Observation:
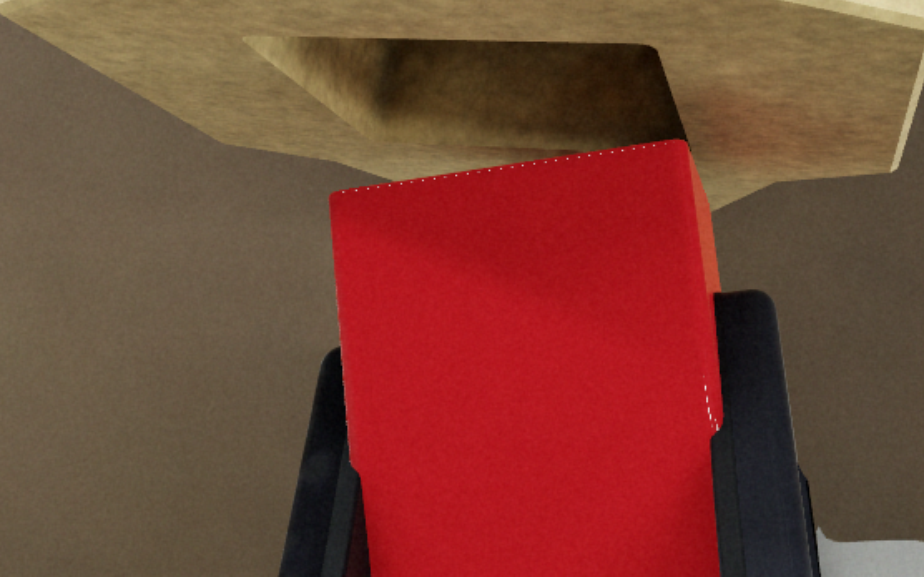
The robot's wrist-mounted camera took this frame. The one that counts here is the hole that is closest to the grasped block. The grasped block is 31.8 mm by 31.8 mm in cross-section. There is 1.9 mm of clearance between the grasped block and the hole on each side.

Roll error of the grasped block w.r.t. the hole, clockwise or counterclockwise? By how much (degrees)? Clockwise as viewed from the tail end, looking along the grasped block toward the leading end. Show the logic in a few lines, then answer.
Across its leading end, its midline runs from (379, 219) to (699, 172)
Matched to the hole, that would run from (379, 219) to (699, 172)
So it's rolled about 0°
Answer: 0 deg

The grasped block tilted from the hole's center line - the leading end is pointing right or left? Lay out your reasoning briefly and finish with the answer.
Leading end at (534, 196)
30 mm back along its center line: (569, 510)
If it were straight, that would be at (504, 510)
The difference has a component of 64.7 px right
At about 10.72 px/mm, that's 64.7 / 10.72 = 6.0 mm
Its tail end leans asin(6.0 / 30) = 12° that way, so its leading end points left
Answer: left

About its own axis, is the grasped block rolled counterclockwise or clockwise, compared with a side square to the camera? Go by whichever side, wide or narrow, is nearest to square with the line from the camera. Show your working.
Across its leading end, its midline runs from (379, 219) to (699, 172)
Square to the camera, that would run from (372, 215) to (698, 178)
So it's rolled about 10° counterclockwise
Answer: counterclockwise

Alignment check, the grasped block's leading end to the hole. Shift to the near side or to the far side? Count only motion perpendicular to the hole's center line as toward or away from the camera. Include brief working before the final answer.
Leading end at (534, 196), hole at (488, 101)
Gap along the axis ≈ 7.7 mm
Pushed straight in, it lands at (542, 119)
Its miss has a component of 12.9 px to the far side
Scale that way ≈ 2.72 px/mm
Offset = 12.9 / 2.72 = 4.7 mm
Answer: near side

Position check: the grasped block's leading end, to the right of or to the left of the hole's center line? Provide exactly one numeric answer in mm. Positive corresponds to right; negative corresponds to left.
5.4

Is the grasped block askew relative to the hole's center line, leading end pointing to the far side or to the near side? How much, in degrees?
far side, 1 deg
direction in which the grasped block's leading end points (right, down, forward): [-0.10, -0.98, 0.16]
